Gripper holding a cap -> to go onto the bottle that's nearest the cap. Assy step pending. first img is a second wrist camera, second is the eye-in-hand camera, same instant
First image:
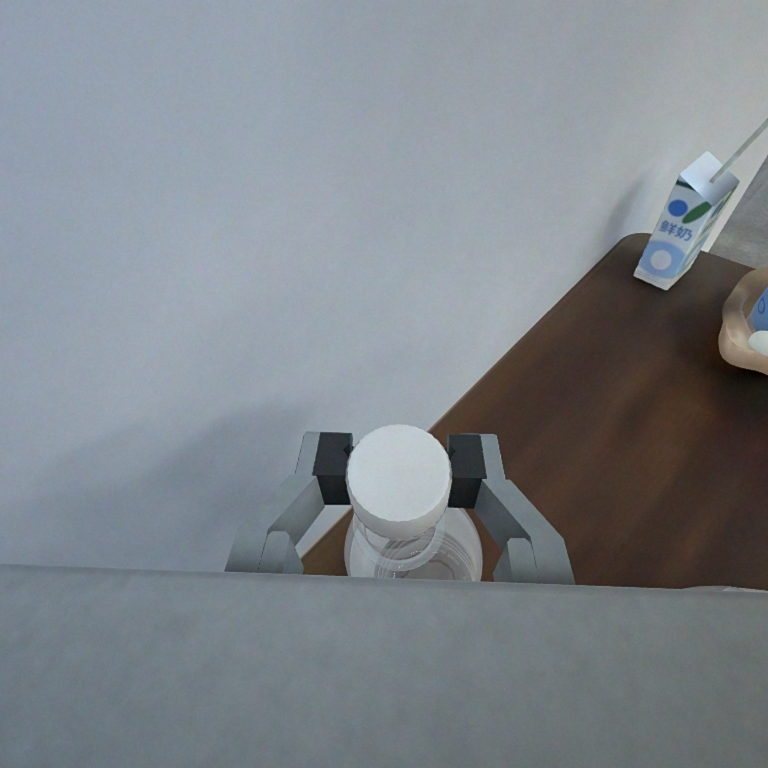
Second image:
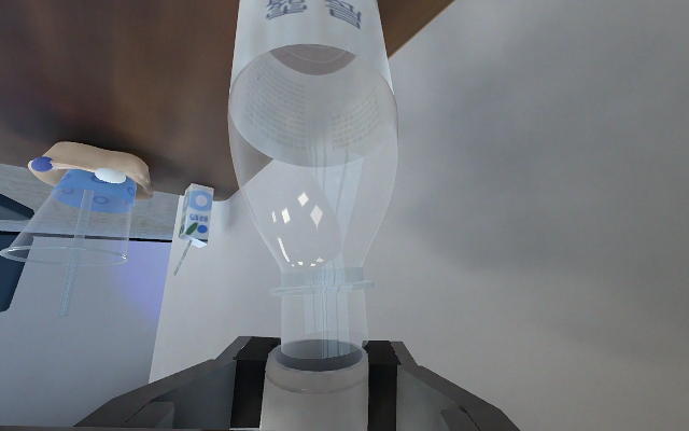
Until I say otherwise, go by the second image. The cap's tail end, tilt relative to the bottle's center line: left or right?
left
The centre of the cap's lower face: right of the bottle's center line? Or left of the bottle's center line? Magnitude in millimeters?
left, 2 mm
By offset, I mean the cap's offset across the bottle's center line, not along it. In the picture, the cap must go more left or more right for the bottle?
More right
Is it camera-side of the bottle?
No.
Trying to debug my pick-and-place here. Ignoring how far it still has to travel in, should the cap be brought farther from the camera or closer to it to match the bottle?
Closer
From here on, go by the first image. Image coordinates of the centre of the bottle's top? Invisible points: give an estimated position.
[398, 519]
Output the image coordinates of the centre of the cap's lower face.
[399, 490]
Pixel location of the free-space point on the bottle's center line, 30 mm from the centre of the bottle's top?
[385, 490]
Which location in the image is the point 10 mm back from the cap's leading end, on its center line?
[398, 479]
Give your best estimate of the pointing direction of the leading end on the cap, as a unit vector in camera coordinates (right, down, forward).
[0.05, 0.56, 0.83]
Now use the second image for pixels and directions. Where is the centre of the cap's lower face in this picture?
[319, 352]
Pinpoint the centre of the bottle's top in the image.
[323, 291]
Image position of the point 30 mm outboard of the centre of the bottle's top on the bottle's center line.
[328, 403]
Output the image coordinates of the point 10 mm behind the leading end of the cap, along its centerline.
[317, 390]
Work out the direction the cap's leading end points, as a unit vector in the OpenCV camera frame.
[0.03, -0.96, 0.29]
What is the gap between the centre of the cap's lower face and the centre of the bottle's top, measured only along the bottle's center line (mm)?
18 mm
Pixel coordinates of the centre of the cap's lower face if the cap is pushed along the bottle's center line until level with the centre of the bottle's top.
[317, 291]
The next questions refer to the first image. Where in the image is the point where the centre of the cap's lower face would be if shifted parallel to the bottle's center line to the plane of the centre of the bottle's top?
[405, 508]
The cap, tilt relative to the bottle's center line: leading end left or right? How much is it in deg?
left, 6°
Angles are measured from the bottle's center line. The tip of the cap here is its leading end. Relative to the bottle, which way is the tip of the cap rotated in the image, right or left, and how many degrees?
Left, 6 degrees
